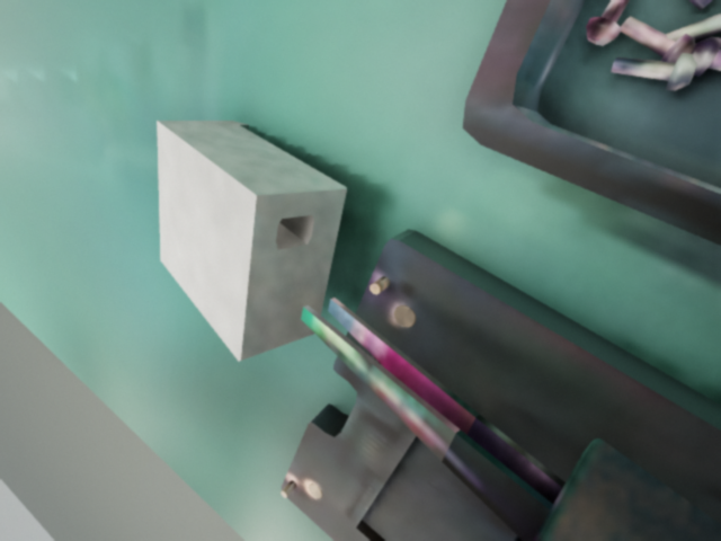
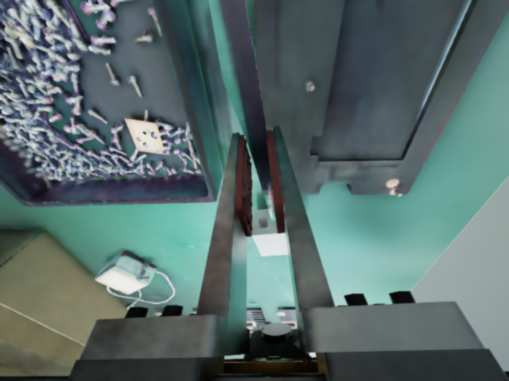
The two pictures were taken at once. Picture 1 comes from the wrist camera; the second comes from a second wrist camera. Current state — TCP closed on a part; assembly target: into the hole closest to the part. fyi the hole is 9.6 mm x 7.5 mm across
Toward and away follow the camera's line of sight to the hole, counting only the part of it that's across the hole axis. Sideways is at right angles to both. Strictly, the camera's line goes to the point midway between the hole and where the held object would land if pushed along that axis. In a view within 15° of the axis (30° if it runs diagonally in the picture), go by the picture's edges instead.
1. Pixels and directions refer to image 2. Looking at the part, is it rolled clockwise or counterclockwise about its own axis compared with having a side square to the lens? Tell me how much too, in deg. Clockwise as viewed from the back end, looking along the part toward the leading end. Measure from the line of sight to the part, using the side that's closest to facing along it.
Clockwise, 6°
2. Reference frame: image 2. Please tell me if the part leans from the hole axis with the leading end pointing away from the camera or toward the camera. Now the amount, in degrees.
Toward, 1°
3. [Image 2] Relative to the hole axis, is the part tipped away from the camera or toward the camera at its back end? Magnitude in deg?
Away, 1°
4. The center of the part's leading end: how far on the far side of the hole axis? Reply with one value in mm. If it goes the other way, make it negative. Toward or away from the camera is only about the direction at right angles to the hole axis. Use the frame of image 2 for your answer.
-5
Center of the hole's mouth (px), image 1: (295, 232)
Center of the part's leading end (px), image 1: (318, 307)
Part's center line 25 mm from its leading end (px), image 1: (404, 385)
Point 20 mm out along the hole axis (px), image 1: (352, 276)
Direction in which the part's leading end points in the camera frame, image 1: [-0.66, -0.49, 0.57]
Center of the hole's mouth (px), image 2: (263, 222)
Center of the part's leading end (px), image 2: (273, 215)
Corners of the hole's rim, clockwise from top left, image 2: (258, 218), (267, 217), (267, 227), (258, 228)
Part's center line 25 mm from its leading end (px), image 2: (269, 196)
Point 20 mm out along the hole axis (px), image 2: (259, 210)
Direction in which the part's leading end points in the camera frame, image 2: [0.18, 0.60, 0.78]
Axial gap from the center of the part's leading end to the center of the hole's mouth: 15 mm
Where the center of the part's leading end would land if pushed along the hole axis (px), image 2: (275, 224)
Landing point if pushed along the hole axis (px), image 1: (279, 272)
